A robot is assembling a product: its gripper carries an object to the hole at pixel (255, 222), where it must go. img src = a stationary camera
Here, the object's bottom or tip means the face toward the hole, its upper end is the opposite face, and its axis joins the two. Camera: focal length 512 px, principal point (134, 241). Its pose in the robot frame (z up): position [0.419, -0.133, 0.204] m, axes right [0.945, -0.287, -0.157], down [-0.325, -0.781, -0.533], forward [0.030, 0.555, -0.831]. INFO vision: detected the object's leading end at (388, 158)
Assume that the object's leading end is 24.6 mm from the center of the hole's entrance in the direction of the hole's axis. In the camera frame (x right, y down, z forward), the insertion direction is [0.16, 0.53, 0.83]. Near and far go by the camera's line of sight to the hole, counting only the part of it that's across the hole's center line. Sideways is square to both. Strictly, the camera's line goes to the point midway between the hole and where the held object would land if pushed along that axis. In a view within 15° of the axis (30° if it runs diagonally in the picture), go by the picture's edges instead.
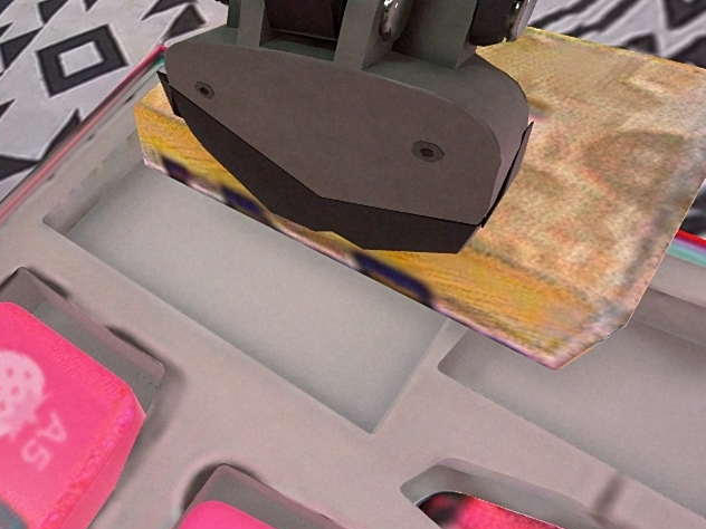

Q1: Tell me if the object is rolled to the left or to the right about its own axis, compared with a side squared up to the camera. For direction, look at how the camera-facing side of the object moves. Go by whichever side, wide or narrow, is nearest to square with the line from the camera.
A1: left

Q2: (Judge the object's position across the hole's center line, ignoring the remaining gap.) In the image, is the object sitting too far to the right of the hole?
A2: Yes

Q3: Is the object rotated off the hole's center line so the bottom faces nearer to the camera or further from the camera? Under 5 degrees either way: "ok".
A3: ok

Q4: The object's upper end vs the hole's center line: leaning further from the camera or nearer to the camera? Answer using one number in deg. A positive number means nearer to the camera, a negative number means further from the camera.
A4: -1

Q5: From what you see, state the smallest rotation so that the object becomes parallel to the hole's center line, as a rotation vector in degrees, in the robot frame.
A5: [1, 0, 0]

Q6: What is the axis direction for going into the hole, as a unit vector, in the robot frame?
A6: [0.00, 0.00, -1.00]

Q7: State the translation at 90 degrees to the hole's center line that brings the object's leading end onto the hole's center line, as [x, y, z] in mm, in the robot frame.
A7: [-36.1, 9.0, 0.0]

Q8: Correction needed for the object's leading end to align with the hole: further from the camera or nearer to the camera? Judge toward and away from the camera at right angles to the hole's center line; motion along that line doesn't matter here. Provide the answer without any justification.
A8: nearer

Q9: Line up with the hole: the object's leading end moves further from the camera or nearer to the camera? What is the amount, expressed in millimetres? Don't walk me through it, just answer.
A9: nearer, 14.7 mm

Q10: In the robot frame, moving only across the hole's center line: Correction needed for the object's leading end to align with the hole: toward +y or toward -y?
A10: +y

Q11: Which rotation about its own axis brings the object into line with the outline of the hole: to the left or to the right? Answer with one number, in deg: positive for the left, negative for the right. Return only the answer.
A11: 0

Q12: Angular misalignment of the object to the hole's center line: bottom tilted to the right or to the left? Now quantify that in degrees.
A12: 0 degrees

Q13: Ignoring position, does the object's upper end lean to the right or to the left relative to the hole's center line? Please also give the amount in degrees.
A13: 0 degrees

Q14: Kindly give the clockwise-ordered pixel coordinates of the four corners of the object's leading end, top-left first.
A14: (274, 27), (681, 150), (586, 387), (143, 163)

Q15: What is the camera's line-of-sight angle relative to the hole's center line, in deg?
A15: 34 degrees

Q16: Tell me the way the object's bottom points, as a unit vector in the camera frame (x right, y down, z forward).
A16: [0.16, 0.55, 0.82]

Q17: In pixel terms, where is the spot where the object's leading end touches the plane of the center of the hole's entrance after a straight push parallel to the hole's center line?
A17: (369, 207)
